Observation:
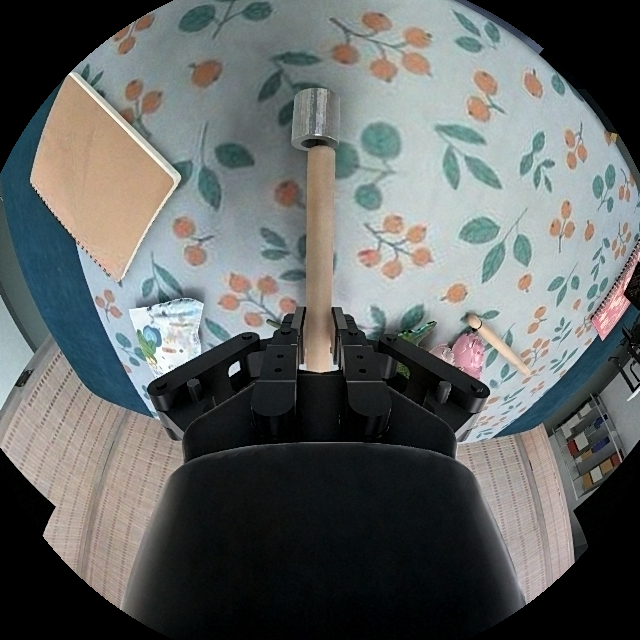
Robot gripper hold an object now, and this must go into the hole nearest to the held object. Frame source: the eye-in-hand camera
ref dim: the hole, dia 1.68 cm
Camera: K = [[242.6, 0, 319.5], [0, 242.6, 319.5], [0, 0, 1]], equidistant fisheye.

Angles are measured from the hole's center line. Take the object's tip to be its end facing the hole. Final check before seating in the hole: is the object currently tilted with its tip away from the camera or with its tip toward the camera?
It is tilted with its tip 3° toward the camera.

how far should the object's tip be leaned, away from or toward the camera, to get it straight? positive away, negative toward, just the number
+3°

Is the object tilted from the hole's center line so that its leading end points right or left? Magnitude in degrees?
Left, 1 degree

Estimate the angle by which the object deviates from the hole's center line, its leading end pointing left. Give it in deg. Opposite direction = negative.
1

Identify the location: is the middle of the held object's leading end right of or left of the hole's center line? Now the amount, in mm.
Right, 4.0 mm

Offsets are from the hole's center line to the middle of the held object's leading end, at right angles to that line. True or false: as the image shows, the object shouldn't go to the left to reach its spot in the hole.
False

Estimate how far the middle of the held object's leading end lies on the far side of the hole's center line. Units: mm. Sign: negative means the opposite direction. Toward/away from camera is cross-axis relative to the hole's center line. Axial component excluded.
-0.3

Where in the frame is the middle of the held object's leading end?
(321, 146)

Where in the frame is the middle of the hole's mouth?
(315, 144)

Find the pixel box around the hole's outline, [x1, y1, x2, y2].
[300, 138, 329, 148]

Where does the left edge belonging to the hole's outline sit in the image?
(300, 143)

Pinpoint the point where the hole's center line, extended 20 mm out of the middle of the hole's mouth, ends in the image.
(313, 174)

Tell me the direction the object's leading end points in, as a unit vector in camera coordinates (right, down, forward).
[0.02, -0.93, -0.37]

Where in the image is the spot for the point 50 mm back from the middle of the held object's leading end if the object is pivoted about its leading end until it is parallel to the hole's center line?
(318, 226)

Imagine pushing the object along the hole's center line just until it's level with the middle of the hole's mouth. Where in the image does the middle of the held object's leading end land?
(321, 144)

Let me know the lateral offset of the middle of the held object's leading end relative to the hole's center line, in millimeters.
4.0 mm
